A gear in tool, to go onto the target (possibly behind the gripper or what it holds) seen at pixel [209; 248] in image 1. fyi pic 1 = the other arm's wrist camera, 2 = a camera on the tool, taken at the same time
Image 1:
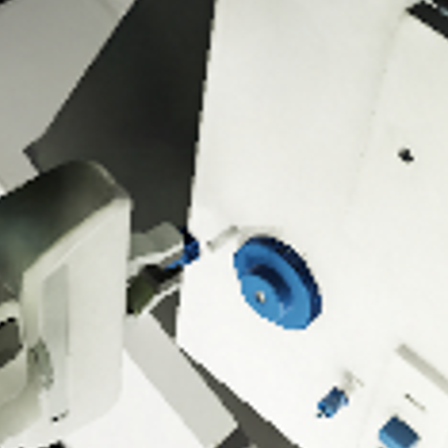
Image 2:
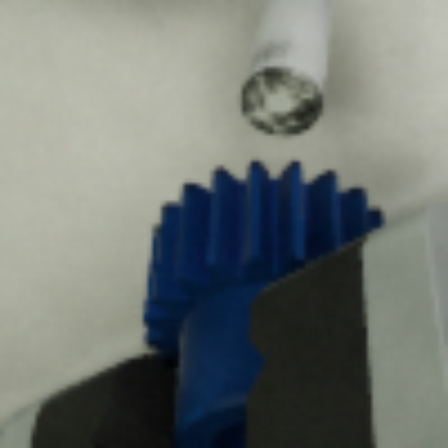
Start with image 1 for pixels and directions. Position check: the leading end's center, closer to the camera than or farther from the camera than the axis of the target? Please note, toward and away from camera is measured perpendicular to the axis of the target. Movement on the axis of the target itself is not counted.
closer
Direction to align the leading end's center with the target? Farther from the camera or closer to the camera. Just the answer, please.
farther
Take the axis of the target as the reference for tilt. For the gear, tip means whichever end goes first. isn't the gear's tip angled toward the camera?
yes
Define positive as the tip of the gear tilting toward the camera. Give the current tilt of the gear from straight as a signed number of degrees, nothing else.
4
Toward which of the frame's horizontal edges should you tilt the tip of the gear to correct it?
Toward the top edge
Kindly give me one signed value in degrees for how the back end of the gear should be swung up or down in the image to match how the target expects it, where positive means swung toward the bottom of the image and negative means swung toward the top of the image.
+8°
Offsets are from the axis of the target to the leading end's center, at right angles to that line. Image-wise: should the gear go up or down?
Down
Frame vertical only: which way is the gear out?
Toward the top
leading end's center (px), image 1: [191, 242]
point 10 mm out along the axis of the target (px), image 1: [198, 257]
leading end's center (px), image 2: [270, 243]
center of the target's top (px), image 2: [280, 105]
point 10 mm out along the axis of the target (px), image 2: [269, 170]
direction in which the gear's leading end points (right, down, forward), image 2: [0.03, -0.75, 0.66]
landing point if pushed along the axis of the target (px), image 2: [279, 183]
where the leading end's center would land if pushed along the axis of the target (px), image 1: [201, 234]
